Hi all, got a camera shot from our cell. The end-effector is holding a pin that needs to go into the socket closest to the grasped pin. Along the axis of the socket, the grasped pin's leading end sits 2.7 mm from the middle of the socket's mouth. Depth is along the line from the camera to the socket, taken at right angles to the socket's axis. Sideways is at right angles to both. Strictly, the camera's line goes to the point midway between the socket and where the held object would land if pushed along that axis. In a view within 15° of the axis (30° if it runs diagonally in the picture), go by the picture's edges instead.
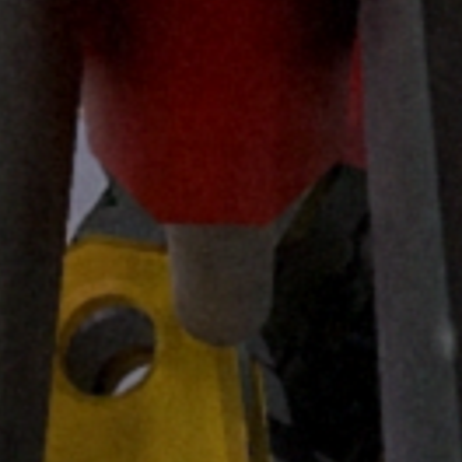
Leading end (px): (223, 312)
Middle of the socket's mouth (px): (104, 341)
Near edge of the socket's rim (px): (127, 386)
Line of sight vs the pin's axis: 21°
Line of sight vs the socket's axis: 24°
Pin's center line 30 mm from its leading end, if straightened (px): (120, 79)
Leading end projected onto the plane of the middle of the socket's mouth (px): (229, 328)
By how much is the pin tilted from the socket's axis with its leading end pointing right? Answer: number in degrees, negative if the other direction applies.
-8
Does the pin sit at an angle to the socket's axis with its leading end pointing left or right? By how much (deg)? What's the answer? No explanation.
Left, 8°
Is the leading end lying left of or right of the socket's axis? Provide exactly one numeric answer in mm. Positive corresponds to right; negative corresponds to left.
7
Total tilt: 9°
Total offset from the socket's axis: 8 mm
